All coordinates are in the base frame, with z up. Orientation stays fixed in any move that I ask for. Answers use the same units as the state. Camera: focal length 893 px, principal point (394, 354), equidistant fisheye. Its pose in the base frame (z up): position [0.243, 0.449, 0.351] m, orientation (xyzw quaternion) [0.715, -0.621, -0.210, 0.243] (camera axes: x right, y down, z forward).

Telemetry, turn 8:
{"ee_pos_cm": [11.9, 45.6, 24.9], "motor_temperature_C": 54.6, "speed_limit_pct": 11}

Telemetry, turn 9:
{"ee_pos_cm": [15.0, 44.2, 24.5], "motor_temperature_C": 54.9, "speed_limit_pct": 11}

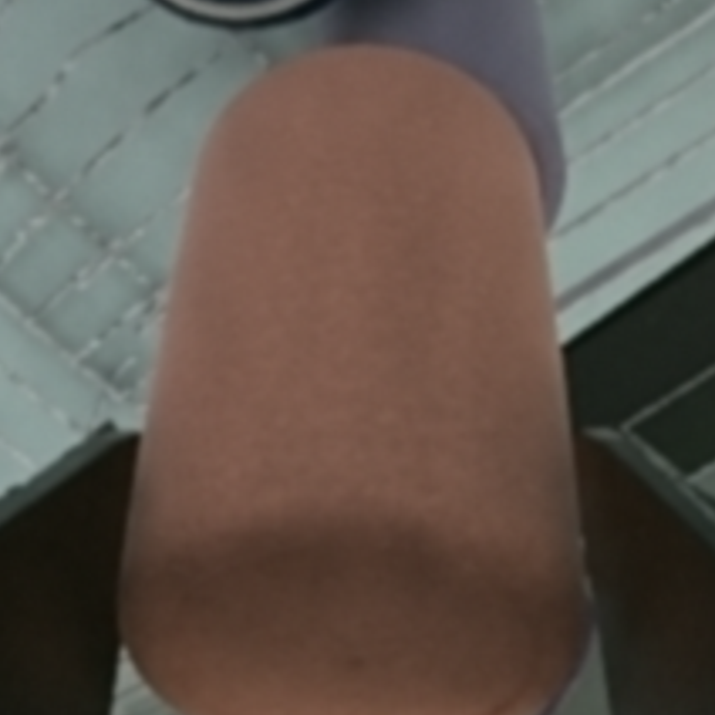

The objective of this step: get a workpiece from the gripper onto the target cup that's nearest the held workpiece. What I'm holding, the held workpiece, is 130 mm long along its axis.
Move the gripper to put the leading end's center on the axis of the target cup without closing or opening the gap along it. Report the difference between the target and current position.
[0.6, -2.0, 0.0]
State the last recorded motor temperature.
54.9 C
